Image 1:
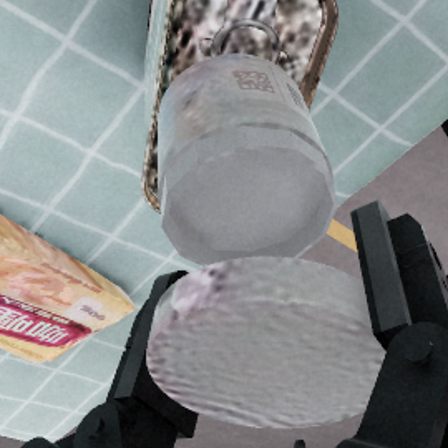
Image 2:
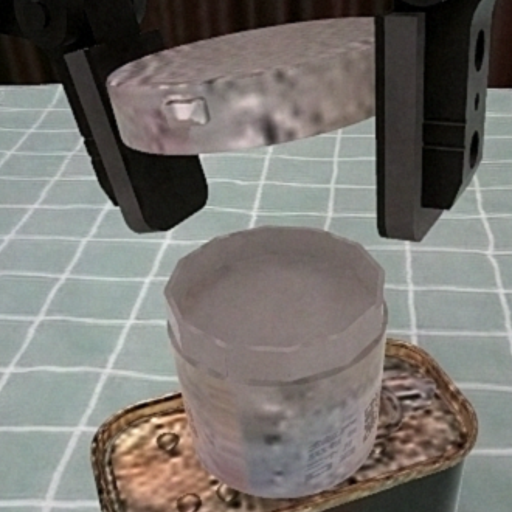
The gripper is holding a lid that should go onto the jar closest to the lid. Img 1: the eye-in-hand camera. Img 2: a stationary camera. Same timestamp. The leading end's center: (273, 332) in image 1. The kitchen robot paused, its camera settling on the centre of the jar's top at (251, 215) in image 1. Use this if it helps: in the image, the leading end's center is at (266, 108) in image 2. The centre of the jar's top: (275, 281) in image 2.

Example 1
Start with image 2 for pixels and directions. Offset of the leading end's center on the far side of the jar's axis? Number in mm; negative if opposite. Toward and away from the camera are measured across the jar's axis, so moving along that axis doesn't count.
+1
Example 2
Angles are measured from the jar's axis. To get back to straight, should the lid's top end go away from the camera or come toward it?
Toward
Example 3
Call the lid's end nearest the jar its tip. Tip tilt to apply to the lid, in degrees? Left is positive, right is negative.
+7°
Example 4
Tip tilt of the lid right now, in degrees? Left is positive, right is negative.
-7°
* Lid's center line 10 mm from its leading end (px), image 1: (271, 371)
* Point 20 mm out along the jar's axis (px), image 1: (262, 270)
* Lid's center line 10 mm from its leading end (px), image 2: (255, 52)
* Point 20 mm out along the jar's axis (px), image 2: (270, 200)
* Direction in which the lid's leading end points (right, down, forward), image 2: [0.16, 0.86, 0.48]
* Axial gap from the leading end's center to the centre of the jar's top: 39 mm
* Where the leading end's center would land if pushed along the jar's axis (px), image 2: (276, 279)
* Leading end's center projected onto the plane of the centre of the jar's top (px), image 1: (250, 214)
